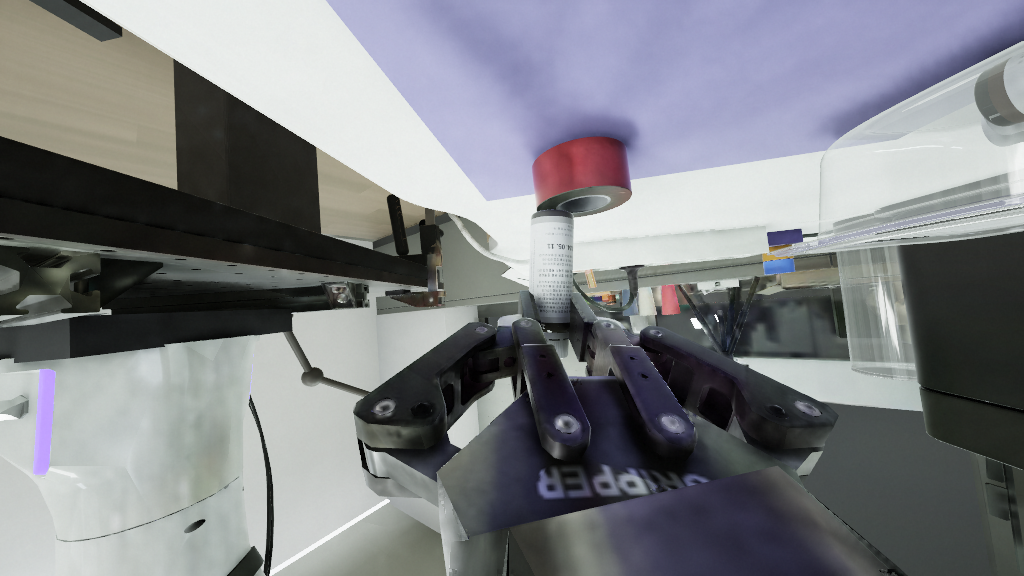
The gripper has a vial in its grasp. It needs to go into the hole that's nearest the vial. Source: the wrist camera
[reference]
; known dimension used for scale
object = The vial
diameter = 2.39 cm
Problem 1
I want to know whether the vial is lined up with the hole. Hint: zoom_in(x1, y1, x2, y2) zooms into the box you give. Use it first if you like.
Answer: zoom_in(440, 120, 640, 320)
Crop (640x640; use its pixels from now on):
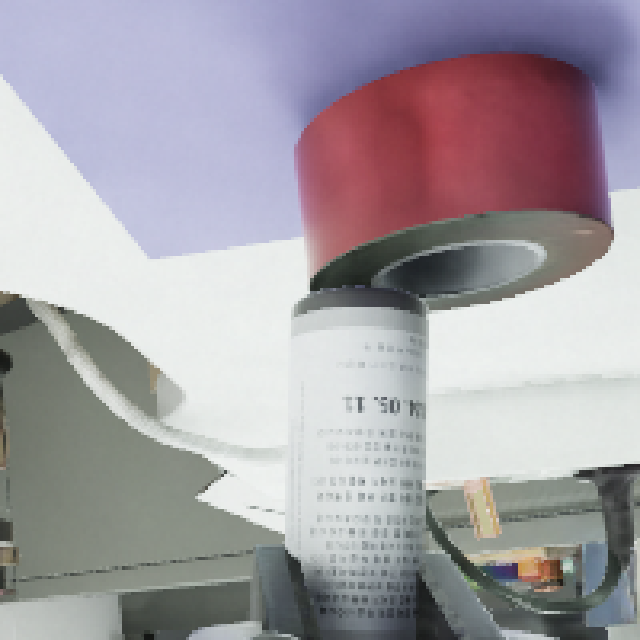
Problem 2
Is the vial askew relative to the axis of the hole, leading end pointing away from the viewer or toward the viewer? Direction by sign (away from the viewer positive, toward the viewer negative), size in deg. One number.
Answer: 0
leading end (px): [359, 302]
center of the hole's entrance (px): [457, 272]
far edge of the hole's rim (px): [456, 293]
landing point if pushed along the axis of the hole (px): [357, 280]
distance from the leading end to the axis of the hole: 17.7 mm
